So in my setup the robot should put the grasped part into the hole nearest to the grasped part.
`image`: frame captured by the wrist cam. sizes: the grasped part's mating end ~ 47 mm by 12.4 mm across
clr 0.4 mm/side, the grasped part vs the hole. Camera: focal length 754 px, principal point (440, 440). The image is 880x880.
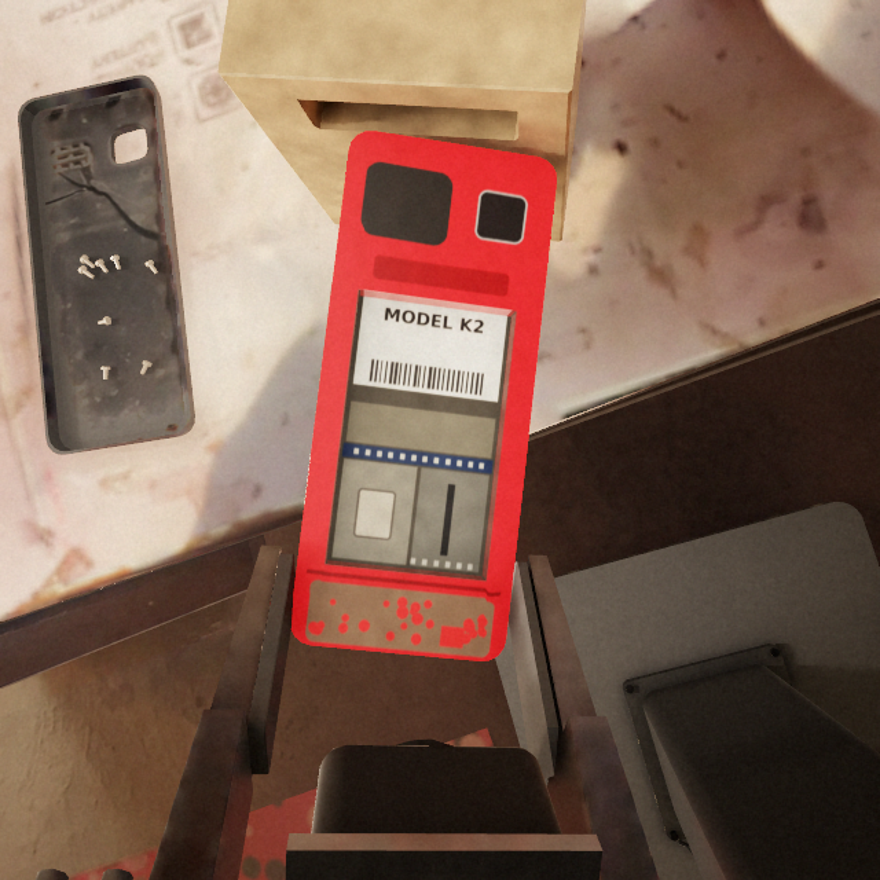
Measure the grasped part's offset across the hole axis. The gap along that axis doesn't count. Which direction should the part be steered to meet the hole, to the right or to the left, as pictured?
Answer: It should be steered to the left.
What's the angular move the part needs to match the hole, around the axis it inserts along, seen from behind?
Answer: 14 degrees counterclockwise
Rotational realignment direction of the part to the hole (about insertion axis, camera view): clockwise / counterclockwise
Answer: counterclockwise
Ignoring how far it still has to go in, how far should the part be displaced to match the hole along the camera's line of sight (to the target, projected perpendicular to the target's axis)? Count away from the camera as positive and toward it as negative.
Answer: -8.3 mm
